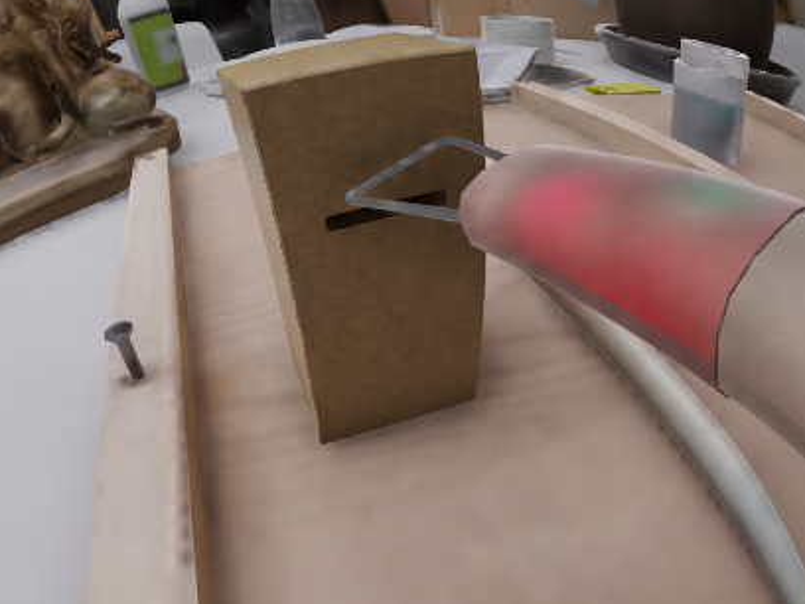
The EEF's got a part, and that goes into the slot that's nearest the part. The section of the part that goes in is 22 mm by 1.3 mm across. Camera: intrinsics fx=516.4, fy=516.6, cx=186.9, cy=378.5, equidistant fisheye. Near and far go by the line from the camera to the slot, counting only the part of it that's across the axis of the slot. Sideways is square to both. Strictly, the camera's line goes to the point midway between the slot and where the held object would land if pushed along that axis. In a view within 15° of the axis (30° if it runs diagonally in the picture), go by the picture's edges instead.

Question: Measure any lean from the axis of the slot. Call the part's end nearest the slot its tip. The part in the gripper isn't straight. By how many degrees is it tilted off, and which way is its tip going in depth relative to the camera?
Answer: 10.3°, tip away from the camera
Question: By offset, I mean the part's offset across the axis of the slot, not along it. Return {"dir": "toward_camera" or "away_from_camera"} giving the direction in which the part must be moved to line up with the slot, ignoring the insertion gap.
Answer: {"dir": "away_from_camera"}
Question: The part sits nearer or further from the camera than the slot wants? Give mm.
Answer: Nearer, 5.8 mm.
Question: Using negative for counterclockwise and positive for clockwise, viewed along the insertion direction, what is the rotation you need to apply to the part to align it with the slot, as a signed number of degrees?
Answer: +17.3°
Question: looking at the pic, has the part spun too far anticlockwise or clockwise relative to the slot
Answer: anticlockwise
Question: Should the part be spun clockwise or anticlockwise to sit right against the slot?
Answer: clockwise
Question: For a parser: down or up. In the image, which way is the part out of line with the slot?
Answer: up
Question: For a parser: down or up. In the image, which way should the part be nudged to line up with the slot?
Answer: down
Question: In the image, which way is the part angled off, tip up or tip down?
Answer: Tip down
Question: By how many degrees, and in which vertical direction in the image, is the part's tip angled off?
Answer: 8.8° down
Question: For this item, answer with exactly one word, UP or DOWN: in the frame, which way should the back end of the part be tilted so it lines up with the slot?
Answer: DOWN
